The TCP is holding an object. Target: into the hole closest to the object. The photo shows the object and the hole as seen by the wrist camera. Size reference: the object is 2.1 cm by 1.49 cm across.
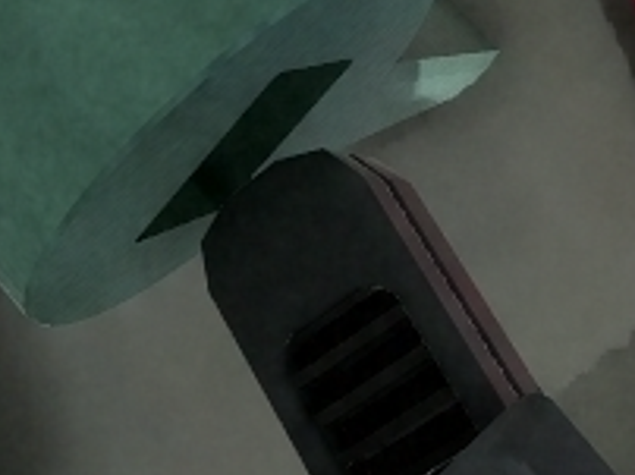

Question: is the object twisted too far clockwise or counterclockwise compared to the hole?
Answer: clockwise
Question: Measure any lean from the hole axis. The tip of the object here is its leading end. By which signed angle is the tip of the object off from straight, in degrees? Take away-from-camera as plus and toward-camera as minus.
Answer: +7°
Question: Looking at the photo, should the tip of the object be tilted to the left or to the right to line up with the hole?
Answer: To the left.
